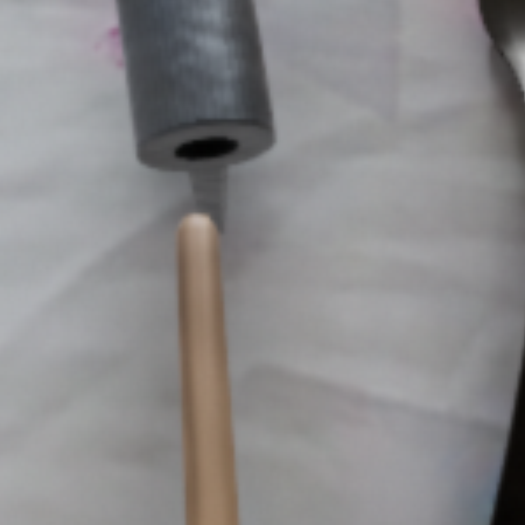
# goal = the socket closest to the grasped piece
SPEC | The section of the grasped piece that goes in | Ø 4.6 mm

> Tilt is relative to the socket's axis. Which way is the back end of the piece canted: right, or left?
It's canted left.

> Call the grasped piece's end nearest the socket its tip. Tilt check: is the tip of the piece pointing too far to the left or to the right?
right

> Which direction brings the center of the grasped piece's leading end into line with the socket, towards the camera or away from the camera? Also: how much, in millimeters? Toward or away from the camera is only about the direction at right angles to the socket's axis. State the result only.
away, 4.7 mm

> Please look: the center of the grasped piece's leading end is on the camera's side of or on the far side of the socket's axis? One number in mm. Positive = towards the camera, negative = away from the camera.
4.7

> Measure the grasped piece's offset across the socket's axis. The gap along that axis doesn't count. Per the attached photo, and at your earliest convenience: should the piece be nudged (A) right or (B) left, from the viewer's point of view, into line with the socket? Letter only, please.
A
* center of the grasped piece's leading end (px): [196, 218]
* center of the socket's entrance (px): [206, 148]
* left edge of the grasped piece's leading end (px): [174, 219]
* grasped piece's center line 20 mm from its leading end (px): [207, 428]
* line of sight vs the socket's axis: 70 degrees
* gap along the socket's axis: 8.5 mm
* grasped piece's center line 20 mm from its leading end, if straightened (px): [225, 426]
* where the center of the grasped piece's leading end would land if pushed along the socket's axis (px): [184, 135]
